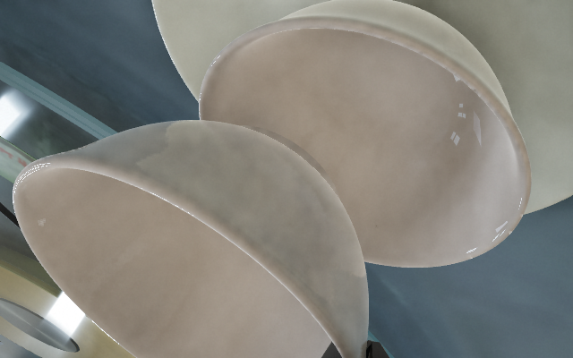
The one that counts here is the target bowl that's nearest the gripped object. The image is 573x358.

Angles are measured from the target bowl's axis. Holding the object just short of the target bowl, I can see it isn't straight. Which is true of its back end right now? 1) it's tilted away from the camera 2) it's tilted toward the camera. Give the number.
2

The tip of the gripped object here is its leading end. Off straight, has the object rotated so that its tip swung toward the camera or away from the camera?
Away from the camera

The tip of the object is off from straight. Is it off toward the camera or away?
away

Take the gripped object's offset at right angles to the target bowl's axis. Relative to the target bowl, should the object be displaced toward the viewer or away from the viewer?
Toward the viewer

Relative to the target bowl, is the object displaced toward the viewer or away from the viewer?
Away from the viewer

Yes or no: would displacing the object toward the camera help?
Yes

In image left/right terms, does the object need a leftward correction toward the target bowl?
No

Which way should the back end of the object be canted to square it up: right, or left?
It should be canted right.

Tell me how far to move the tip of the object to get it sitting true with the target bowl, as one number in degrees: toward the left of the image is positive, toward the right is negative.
6.5°

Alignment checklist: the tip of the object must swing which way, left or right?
left
